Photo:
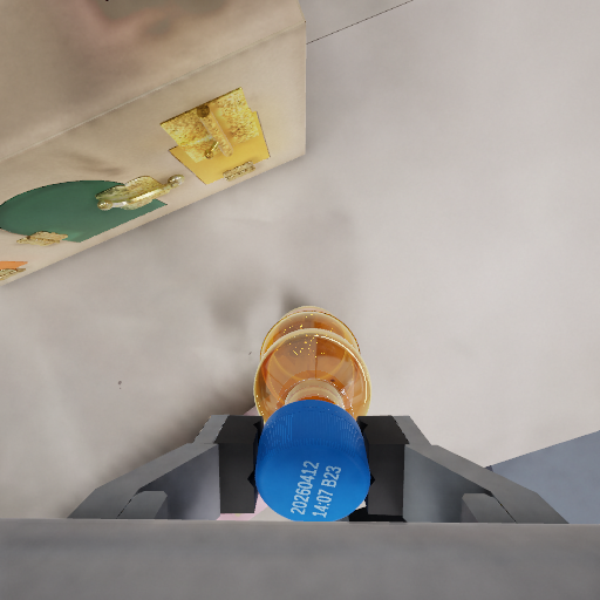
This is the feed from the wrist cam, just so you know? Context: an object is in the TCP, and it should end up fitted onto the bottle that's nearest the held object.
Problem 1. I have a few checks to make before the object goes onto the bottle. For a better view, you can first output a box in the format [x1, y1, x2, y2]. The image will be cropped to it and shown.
[180, 300, 440, 560]
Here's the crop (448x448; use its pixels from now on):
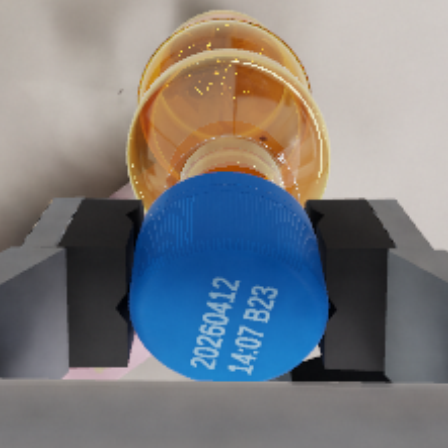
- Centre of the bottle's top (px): [231, 208]
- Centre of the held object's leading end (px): [226, 241]
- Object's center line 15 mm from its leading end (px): [227, 327]
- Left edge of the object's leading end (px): [140, 243]
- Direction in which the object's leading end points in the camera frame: [0.02, -0.32, 0.95]
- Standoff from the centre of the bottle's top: 32.0 mm
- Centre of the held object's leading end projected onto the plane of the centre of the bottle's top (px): [223, 160]
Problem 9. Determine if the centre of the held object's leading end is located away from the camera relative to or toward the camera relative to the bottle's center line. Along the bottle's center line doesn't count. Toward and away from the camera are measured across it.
Toward
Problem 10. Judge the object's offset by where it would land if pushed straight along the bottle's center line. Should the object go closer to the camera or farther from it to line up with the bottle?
Farther
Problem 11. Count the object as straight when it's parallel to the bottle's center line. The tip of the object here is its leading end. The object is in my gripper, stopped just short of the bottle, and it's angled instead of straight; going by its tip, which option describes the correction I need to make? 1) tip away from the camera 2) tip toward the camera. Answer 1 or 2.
1
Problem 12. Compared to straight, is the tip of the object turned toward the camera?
Yes
